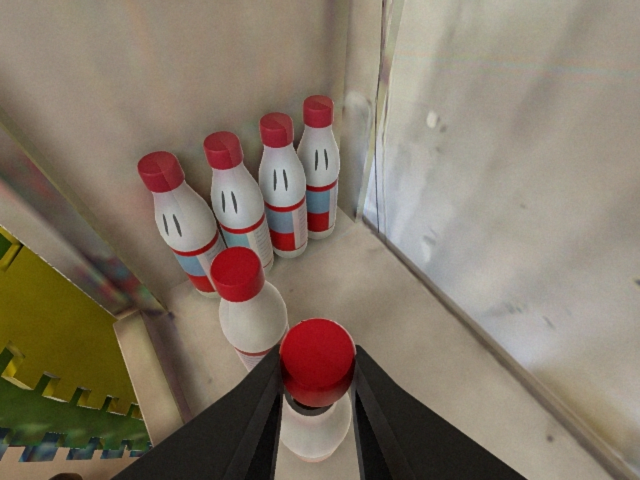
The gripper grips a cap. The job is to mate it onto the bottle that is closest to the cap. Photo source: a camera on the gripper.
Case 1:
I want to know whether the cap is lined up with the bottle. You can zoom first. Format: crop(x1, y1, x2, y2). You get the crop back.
crop(240, 310, 400, 470)
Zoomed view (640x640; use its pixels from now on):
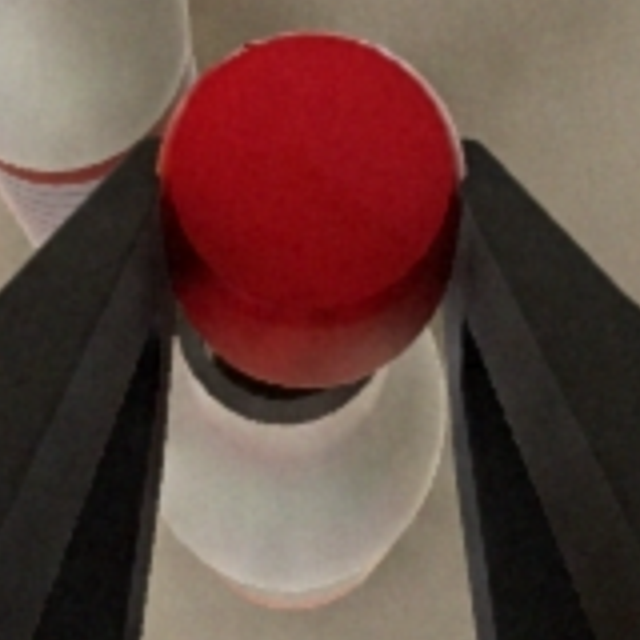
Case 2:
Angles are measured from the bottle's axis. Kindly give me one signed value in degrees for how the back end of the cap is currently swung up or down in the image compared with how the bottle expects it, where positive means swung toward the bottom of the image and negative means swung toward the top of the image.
-6°
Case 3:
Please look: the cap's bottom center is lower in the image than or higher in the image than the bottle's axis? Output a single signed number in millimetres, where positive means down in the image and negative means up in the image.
-2
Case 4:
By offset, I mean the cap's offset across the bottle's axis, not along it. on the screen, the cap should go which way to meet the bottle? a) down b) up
a
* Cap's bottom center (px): (310, 231)
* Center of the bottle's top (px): (285, 298)
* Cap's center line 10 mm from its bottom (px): (311, 183)
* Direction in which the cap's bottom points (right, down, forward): [-0.01, 0.69, 0.73]
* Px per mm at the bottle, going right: 10.5
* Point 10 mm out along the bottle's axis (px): (283, 272)
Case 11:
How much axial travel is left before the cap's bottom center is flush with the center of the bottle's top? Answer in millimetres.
Unclear when looking along the axis: about 11 to 25 mm. A look from the side would settle it.
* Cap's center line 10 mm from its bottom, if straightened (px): (310, 196)
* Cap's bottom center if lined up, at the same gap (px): (283, 260)
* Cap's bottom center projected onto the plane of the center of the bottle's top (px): (309, 271)
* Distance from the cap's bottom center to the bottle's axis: 3 mm
